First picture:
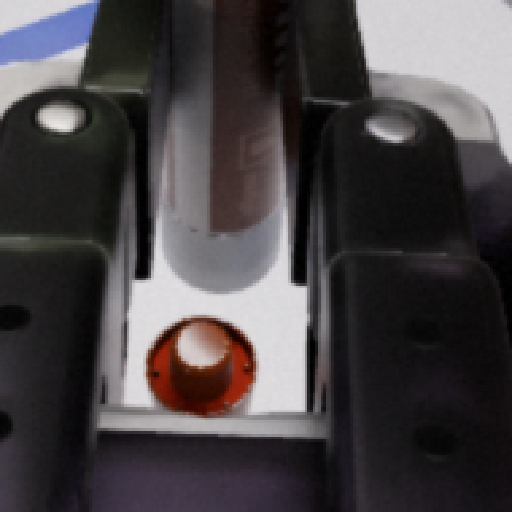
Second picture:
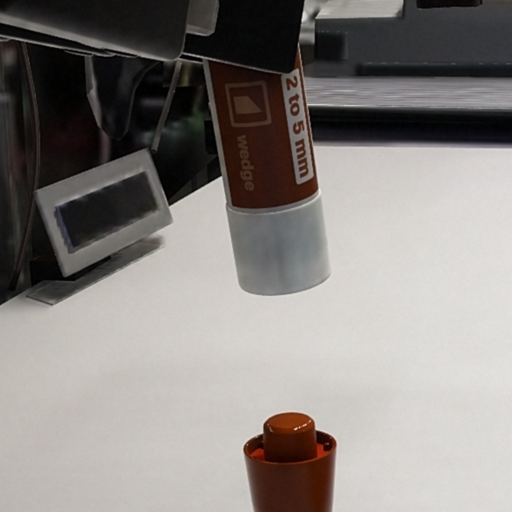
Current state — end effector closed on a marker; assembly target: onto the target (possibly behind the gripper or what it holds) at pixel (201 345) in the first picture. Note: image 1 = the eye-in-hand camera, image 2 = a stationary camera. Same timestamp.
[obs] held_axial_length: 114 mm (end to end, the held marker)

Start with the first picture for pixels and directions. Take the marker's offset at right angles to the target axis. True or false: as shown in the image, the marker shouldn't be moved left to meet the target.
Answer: False
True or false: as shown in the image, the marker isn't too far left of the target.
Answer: True
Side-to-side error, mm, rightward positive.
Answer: 3.1 mm
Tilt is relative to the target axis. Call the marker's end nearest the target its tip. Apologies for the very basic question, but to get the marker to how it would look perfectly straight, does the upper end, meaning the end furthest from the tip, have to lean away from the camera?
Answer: Yes
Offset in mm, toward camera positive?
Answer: 2.1 mm
